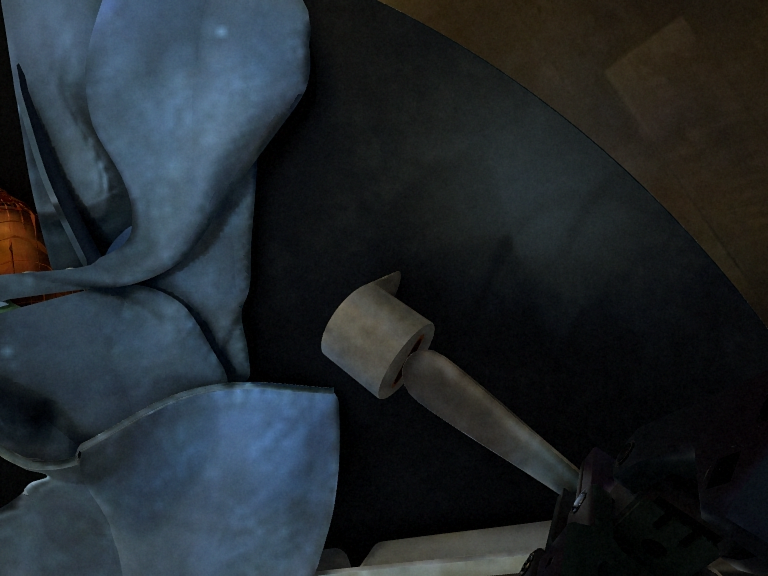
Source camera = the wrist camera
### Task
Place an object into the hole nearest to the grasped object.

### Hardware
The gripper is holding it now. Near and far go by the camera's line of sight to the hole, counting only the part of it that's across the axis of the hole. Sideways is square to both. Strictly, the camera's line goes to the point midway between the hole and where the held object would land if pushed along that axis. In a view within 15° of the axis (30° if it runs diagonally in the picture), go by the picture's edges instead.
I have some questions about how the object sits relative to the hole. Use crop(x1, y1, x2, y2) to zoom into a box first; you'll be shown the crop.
crop(360, 280, 560, 480)
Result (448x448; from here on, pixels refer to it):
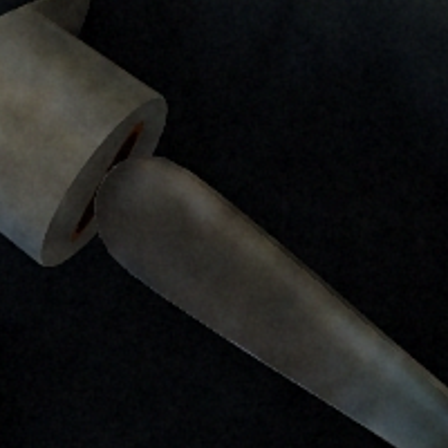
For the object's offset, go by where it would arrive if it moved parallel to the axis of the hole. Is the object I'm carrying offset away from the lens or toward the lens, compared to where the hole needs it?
It's offset toward the lens.
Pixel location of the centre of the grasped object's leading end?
(102, 180)
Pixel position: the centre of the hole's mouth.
(106, 182)
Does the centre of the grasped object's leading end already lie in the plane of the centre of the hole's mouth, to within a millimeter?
Yes
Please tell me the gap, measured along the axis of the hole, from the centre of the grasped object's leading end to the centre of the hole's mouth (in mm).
0.5 mm
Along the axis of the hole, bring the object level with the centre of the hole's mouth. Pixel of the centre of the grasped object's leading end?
(100, 178)
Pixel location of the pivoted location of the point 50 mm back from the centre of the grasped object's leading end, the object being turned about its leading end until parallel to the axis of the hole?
(357, 368)
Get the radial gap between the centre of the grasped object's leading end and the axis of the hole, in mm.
5.2 mm
